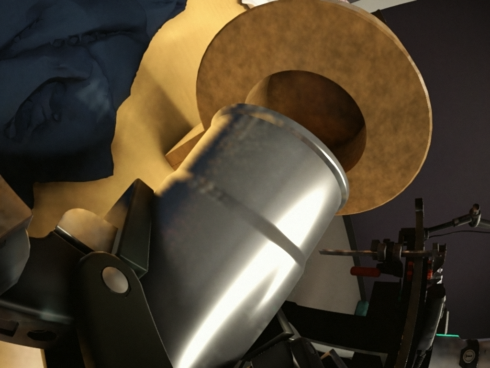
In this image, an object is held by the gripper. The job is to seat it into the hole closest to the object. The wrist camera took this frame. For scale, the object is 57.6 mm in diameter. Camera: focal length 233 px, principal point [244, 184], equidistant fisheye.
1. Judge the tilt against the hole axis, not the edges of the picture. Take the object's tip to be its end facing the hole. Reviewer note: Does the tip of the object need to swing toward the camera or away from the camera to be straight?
The tip needs to swing 18° away from the camera.
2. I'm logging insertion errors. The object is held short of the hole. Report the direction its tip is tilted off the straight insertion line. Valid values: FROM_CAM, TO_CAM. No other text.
TO_CAM
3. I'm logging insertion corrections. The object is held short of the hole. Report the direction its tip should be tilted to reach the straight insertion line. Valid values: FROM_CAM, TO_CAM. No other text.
FROM_CAM
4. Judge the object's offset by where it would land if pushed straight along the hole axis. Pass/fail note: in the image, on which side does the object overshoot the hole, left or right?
Left
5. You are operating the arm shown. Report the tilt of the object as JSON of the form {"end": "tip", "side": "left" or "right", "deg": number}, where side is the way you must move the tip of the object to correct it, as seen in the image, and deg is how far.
{"end": "tip", "side": "left", "deg": 5}
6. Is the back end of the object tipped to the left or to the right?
left
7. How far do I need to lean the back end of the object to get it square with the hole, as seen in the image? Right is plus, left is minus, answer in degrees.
5°
